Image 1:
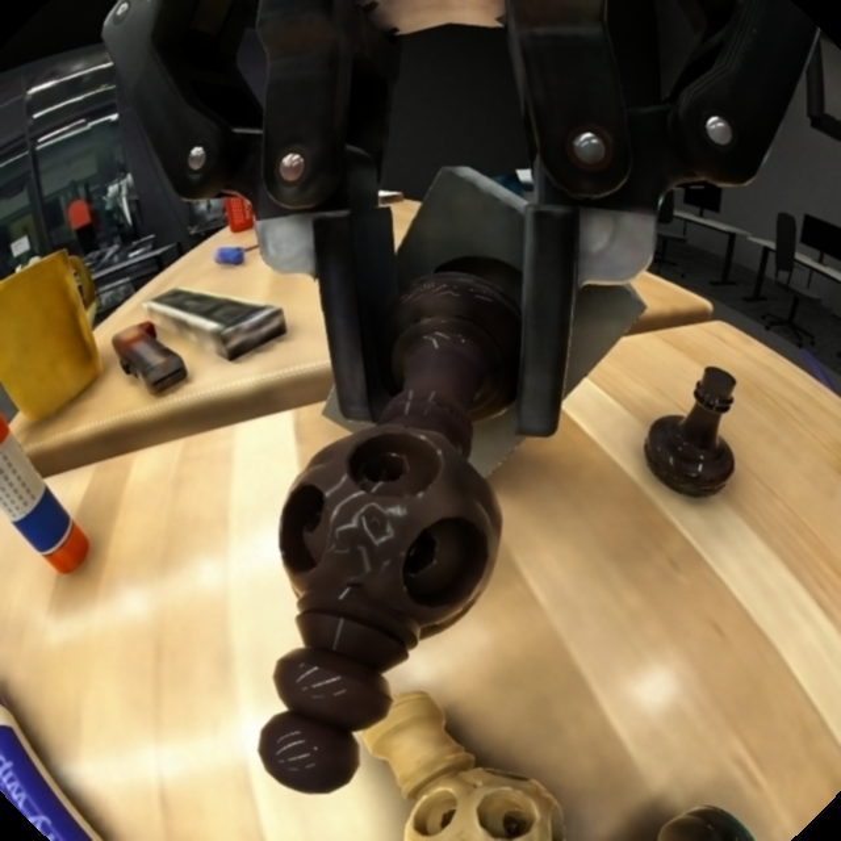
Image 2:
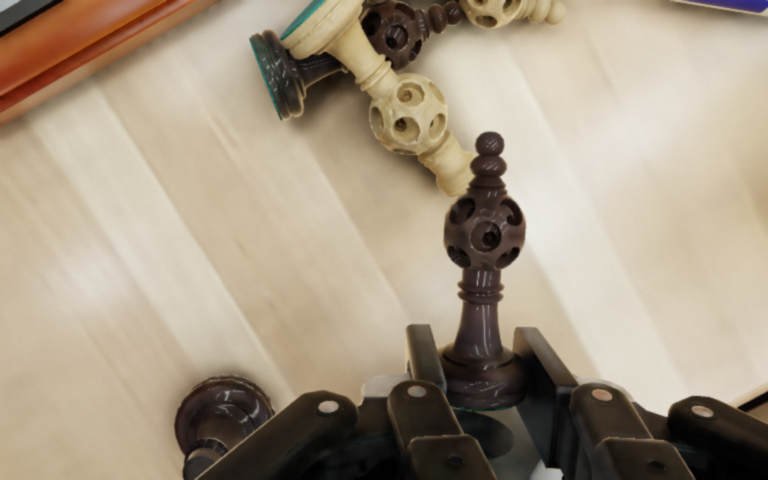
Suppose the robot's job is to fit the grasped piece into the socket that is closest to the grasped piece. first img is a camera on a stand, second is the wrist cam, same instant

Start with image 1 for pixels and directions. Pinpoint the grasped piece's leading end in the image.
[455, 342]
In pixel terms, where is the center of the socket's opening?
[479, 321]
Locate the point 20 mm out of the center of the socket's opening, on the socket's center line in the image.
[464, 365]
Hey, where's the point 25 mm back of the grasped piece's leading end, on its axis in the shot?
[430, 422]
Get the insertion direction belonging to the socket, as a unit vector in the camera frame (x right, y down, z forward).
[0.26, -0.60, 0.76]
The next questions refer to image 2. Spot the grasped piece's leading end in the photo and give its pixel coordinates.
[475, 388]
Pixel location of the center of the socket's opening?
[460, 432]
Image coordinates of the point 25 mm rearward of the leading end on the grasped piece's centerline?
[479, 300]
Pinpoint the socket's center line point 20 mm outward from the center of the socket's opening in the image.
[467, 363]
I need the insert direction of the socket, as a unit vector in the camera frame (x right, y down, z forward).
[-0.07, 0.99, 0.15]
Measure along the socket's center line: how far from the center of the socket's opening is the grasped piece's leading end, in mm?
13.2 mm
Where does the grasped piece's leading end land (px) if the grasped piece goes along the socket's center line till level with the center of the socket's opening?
[471, 434]
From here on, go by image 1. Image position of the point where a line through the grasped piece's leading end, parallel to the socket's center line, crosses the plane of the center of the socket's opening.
[466, 316]
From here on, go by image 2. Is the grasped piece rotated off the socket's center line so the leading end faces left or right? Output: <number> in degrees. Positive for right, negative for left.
3
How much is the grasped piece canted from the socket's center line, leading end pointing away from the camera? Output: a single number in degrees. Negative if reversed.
1
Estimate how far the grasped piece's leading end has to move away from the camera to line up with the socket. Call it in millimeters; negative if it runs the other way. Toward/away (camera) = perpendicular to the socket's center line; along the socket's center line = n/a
0.2
